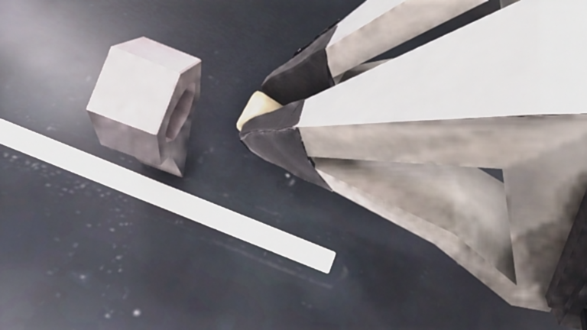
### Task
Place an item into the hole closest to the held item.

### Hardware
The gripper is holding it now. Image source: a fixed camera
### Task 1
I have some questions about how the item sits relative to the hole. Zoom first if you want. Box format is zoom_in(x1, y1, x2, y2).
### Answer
zoom_in(140, 10, 330, 200)
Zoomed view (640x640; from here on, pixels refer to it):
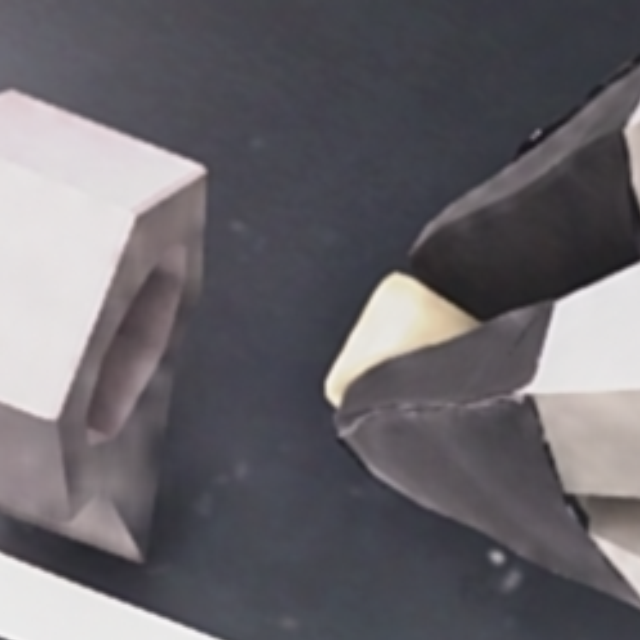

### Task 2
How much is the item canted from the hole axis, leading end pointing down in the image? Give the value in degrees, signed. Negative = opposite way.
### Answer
-10

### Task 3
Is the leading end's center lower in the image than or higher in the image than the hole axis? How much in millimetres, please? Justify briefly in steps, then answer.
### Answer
Leading end at (355, 330), hole at (139, 345)
Gap along the axis ≈ 16.1 mm
Pushed straight in, it lands at (193, 267)
Its miss has a component of 92.7 px up in the image
Scale that way ≈ 11.11 px/mm
Offset = 92.7 / 11.11 = 8.3 mm
Answer: higher, 8.3 mm

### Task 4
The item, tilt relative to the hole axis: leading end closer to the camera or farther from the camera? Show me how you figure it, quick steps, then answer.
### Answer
If it were straight, the item would be seen about 85° from end-on
It's seen about 93° from end-on
Its back end leans 93 - 85 = 8° farther from the camera, so its leading end points closer to the camera
Answer: closer

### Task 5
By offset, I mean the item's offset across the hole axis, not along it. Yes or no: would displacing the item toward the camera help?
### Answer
Yes
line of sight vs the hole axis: 76 degrees
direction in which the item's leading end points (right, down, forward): [-0.83, -0.49, -0.25]
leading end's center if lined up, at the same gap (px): (315, 412)
